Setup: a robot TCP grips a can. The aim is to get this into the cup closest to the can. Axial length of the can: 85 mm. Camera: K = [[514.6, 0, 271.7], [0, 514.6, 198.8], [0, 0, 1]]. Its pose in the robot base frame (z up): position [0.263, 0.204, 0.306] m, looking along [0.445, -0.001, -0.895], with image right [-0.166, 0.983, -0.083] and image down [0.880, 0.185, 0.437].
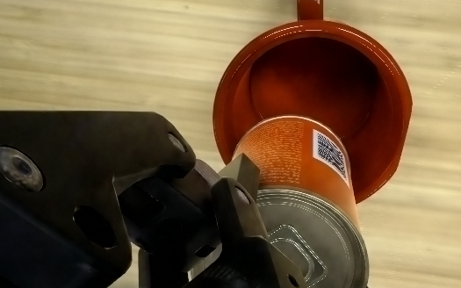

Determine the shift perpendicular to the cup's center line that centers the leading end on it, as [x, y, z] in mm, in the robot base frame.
[-18.2, 5.7, 0.0]

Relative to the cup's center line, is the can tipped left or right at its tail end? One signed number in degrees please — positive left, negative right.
0

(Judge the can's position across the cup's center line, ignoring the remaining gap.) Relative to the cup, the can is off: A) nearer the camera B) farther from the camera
B

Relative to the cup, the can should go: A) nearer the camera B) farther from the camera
A

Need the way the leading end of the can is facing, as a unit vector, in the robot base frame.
[0.05, 0.00, -1.00]

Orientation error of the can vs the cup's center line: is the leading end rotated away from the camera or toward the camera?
Away

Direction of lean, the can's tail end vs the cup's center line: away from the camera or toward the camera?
Toward

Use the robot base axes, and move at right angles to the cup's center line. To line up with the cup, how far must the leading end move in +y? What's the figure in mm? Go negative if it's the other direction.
5.7
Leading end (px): [290, 172]
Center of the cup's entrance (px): [311, 126]
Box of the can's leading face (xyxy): [231, 113, 350, 225]
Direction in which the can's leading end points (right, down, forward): [0.07, -0.39, 0.92]
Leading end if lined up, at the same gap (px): [310, 136]
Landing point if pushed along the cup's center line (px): [291, 160]
